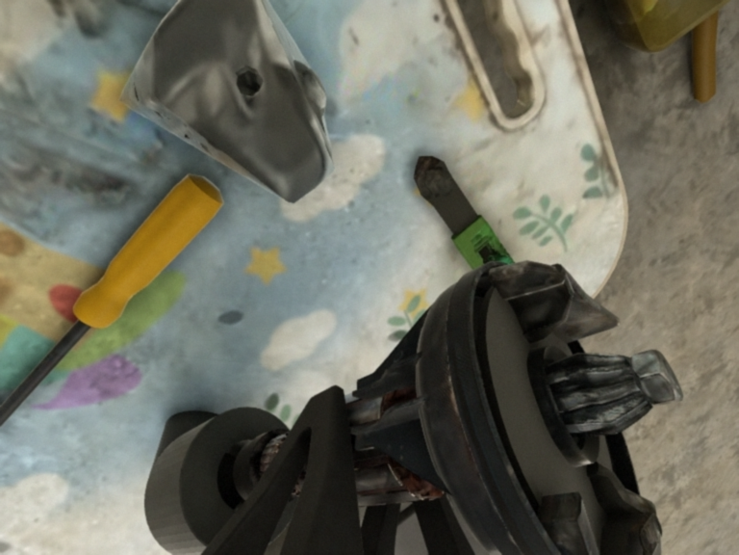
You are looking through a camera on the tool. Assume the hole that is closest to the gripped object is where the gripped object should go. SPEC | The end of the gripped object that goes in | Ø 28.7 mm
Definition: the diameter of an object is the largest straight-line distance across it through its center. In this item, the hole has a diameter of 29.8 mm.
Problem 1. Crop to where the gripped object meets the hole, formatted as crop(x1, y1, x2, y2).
crop(110, 265, 400, 555)
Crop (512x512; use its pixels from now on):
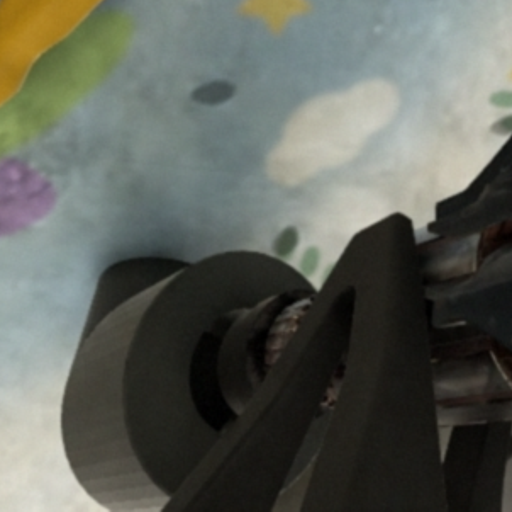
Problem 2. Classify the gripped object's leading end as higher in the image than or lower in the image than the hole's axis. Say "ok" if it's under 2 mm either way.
ok
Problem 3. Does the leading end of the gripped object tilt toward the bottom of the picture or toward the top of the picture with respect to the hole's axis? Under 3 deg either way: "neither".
neither
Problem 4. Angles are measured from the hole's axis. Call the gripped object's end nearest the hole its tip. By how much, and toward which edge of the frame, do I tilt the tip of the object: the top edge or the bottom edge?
2° toward the bottom edge
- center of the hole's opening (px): (244, 369)
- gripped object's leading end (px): (264, 362)
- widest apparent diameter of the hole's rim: 128 px
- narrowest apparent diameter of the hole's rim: 104 px
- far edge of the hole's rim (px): (293, 353)
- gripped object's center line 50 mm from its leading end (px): (387, 333)
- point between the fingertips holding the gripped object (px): (453, 264)
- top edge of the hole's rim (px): (235, 310)
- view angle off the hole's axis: 29 deg
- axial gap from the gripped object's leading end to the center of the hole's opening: 10.1 mm
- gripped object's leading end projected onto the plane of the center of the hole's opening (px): (244, 368)
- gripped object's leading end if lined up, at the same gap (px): (264, 363)
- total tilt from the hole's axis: 2 deg
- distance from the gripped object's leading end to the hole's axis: 0.3 mm
